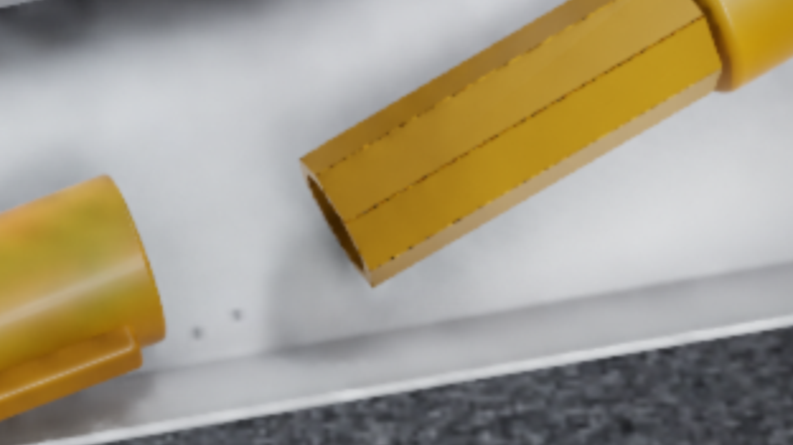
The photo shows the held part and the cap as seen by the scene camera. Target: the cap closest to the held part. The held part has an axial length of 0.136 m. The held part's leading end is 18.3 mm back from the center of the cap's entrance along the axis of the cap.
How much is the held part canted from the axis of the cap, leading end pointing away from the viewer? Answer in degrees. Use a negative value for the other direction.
8
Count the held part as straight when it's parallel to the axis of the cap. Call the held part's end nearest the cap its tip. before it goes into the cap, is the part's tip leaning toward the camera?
no
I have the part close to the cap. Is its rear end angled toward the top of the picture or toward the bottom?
Top
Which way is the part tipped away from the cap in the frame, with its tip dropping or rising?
dropping
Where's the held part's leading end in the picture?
(335, 223)
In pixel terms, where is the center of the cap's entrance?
(136, 256)
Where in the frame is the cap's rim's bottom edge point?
(163, 332)
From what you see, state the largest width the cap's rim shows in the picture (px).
161 px
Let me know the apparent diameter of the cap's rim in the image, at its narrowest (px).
18 px
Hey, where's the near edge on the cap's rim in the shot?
(145, 252)
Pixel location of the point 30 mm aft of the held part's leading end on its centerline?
(622, 56)
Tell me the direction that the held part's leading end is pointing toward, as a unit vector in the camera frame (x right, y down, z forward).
[-0.86, 0.50, 0.06]
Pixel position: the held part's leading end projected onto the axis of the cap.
(321, 190)
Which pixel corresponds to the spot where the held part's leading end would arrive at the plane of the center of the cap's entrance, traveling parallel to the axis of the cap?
(149, 289)
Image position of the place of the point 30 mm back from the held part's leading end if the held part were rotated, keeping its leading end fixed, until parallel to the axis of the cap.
(631, 117)
